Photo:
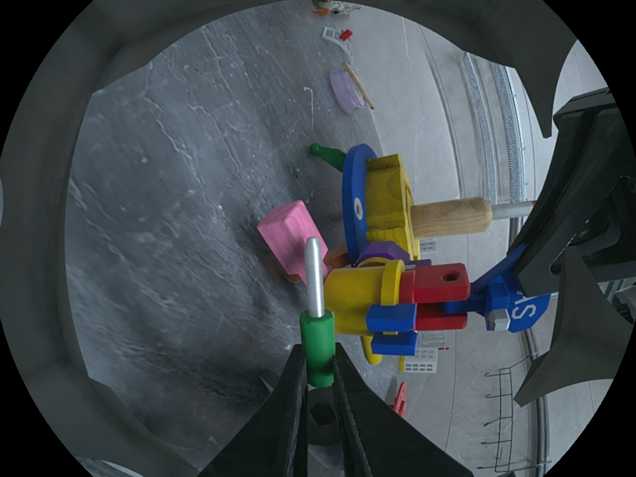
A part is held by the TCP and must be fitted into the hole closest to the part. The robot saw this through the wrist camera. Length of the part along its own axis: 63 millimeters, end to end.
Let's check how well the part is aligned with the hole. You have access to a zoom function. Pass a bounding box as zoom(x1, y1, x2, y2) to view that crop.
zoom(240, 280, 400, 440)
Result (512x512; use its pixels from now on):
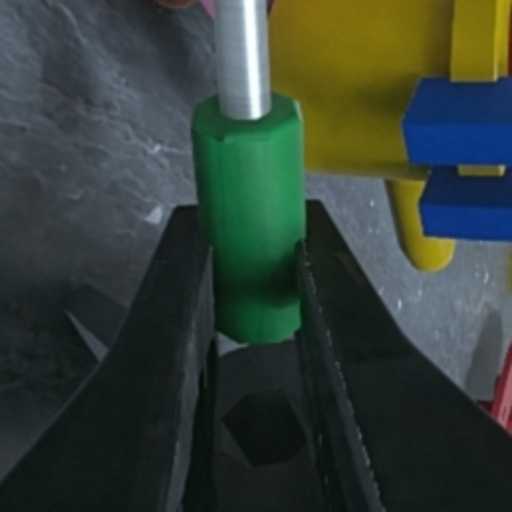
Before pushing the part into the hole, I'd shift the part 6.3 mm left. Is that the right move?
No. Tilt the part's back end 14 degrees left and 4 degrees closer to the camera, pivoting on its leading end. Then make that move, and guide it straight in.
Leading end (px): (258, 317)
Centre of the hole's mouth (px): (266, 426)
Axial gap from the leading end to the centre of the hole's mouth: 27.8 mm
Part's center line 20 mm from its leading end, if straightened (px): (216, 221)
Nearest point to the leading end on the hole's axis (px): (215, 334)
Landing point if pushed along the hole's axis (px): (302, 412)
